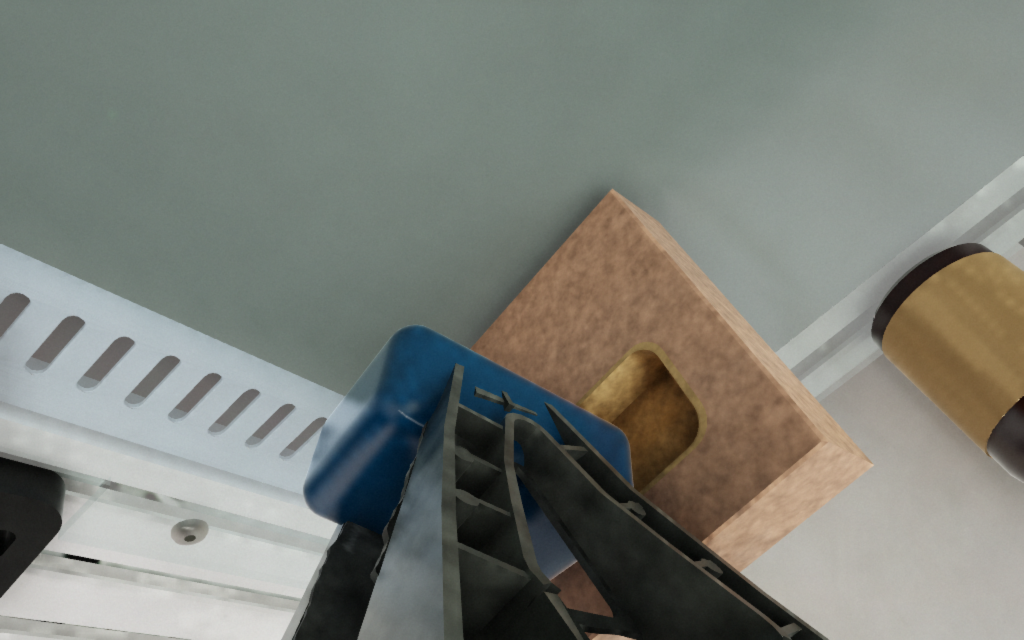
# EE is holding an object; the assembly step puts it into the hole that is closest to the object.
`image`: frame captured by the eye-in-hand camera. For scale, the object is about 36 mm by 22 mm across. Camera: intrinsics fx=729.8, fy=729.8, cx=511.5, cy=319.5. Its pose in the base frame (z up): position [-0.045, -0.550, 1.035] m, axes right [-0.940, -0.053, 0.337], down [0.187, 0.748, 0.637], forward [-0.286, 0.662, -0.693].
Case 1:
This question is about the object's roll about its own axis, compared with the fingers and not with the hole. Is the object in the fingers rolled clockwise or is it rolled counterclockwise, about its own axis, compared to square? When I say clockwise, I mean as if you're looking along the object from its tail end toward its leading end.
Clockwise
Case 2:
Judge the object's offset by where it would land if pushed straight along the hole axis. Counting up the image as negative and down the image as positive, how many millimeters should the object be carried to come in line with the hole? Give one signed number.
-15.1 mm
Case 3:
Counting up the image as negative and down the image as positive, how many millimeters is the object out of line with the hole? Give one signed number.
+15.1 mm
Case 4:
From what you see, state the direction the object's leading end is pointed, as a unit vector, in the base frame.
[-0.79, 0.51, 0.35]
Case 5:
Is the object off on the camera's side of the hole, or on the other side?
the camera's side
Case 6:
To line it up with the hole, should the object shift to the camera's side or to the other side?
the other side
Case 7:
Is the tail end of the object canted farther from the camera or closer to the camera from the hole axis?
Farther
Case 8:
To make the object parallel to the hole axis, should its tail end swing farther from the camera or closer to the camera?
Closer
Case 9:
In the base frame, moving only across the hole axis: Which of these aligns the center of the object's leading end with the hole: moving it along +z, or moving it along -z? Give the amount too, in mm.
-z, 11.9 mm
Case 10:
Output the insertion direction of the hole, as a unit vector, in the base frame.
[-0.78, 0.63, 0.00]
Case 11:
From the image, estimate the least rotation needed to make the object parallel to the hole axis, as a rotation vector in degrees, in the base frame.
[-13, -16, -5]
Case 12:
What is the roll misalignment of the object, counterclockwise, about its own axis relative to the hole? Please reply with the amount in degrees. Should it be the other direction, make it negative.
-12
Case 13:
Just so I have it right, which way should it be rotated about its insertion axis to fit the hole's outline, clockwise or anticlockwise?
Anticlockwise
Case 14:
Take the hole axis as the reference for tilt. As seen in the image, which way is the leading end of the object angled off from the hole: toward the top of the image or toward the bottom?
bottom
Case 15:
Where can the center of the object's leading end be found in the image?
[582, 519]
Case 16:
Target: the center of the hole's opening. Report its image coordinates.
[608, 445]
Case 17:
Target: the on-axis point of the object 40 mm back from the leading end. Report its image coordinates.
[397, 434]
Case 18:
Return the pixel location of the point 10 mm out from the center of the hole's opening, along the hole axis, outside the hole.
[576, 434]
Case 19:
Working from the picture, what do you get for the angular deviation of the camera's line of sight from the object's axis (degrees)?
59 degrees
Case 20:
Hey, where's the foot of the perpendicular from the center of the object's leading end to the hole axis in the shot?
[590, 439]
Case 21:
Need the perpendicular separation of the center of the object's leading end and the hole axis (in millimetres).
15.4 mm
